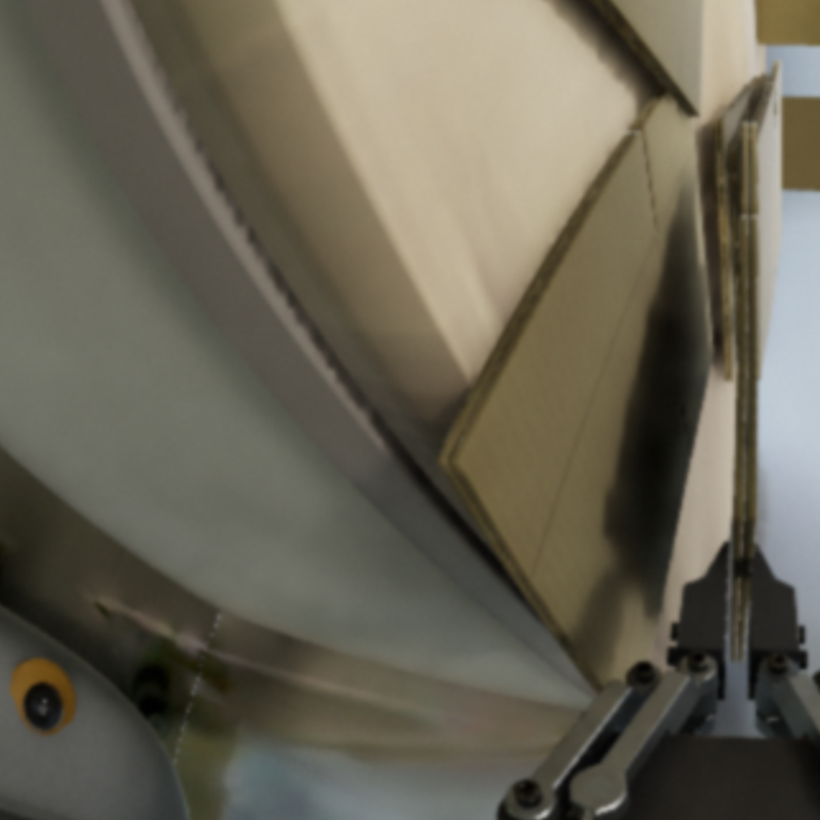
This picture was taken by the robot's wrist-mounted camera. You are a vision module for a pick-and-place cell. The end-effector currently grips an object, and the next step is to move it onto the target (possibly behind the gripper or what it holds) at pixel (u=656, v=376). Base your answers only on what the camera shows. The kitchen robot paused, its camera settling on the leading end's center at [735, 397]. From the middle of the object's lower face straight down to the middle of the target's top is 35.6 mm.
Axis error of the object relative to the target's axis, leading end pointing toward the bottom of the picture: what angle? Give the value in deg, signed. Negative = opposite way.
2

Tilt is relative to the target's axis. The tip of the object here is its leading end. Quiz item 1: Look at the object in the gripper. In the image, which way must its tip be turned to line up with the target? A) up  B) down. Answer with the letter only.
A

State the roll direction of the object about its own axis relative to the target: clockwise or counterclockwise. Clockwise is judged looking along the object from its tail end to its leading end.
Counterclockwise

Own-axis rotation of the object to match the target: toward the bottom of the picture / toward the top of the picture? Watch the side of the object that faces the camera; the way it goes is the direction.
Up

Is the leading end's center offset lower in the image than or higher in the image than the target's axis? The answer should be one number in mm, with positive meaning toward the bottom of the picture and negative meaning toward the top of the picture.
7.7

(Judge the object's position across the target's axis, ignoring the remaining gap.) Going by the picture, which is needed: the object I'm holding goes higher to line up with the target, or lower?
higher

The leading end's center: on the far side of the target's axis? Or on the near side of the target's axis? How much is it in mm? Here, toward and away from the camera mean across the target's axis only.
Unclear from this view: somewhere between 10.0 mm to the far side and 31.0 mm to the far side. A closer look or another angle would help.

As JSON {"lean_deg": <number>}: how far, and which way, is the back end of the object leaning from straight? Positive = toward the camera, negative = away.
{"lean_deg": -6}

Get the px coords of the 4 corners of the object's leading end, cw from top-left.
[742, 121], [737, 352], [729, 663], [731, 512]

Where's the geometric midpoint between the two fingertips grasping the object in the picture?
[739, 543]

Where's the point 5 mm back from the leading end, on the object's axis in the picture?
[746, 397]

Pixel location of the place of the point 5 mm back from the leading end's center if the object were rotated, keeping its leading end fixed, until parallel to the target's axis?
[746, 397]

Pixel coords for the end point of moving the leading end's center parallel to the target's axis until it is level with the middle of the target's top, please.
[662, 393]
